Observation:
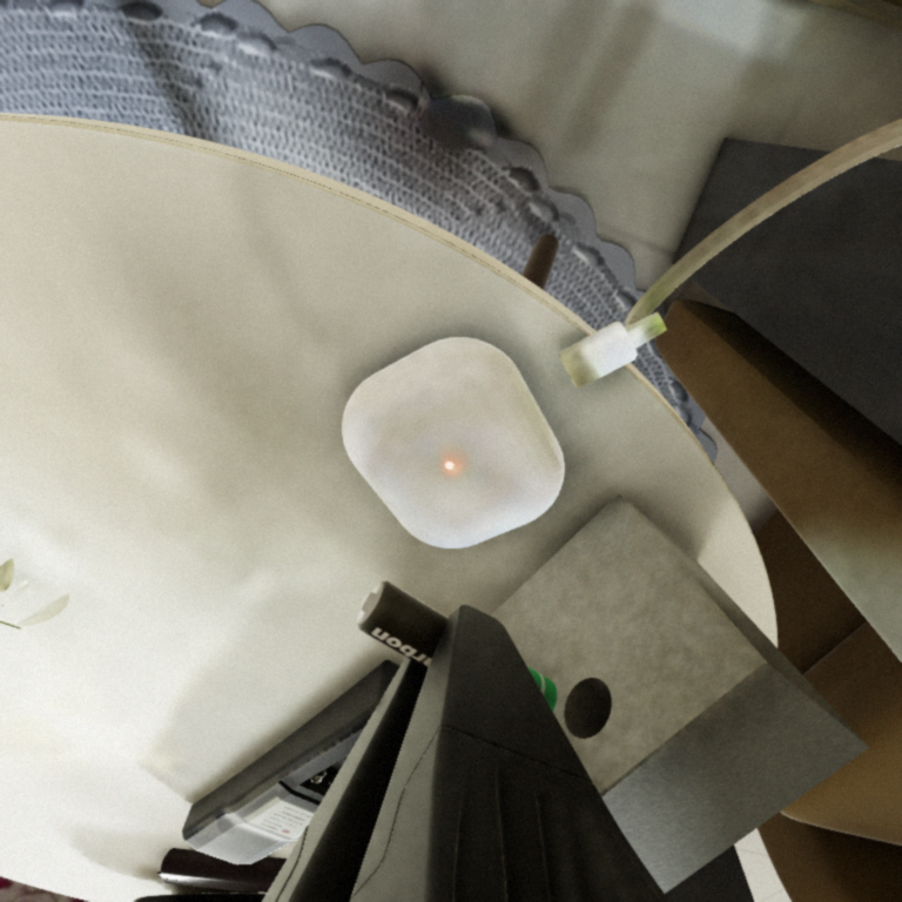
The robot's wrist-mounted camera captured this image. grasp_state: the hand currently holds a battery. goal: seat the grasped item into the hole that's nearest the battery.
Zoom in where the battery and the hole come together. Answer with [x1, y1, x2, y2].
[370, 550, 660, 840]
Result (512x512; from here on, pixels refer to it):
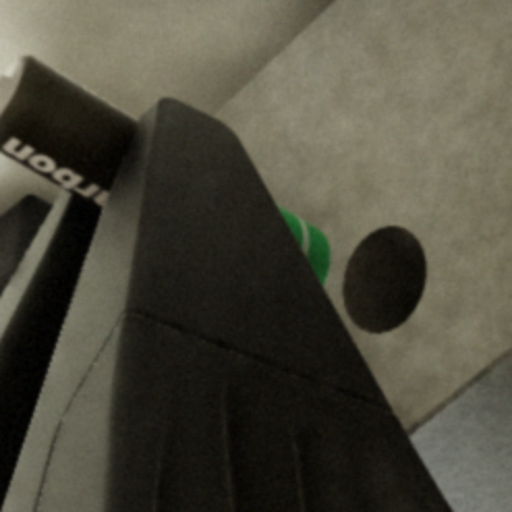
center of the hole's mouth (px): [383, 278]
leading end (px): [304, 273]
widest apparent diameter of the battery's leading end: 92 px
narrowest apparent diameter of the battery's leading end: 52 px
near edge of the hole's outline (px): [420, 300]
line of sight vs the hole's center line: 45 degrees
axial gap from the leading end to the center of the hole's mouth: 12 mm
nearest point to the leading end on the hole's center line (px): [316, 235]
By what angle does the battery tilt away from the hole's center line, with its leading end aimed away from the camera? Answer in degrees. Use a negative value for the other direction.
-7
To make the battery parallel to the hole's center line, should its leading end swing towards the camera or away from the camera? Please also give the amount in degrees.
away, 7 degrees
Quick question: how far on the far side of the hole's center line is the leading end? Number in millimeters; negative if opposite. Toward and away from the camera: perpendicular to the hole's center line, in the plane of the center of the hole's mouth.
-1
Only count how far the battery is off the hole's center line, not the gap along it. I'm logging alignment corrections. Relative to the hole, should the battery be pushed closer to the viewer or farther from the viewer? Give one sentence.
It should be pushed farther from the viewer.
